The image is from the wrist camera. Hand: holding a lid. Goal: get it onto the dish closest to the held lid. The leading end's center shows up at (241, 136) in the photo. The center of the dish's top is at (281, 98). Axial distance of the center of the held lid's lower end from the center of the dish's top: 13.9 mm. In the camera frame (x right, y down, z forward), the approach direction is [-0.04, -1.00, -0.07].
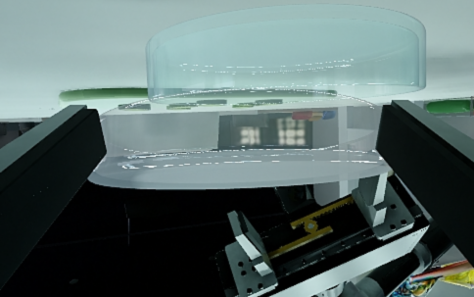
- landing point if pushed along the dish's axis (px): (239, 99)
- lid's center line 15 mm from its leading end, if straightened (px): (243, 174)
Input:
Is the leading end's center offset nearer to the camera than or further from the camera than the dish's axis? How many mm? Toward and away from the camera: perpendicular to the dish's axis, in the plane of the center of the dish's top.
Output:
Can't tell exactly from this view: somewhere between 6 mm nearer and 13 mm further. A closer look or another angle would help.
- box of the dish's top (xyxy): [148, 84, 425, 105]
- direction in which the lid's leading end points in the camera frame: [-0.04, -0.98, 0.19]
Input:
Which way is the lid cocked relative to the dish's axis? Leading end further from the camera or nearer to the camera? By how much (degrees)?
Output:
further, 15°
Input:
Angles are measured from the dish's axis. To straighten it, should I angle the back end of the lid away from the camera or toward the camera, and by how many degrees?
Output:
Away from the camera, 15 degrees
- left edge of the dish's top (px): (154, 103)
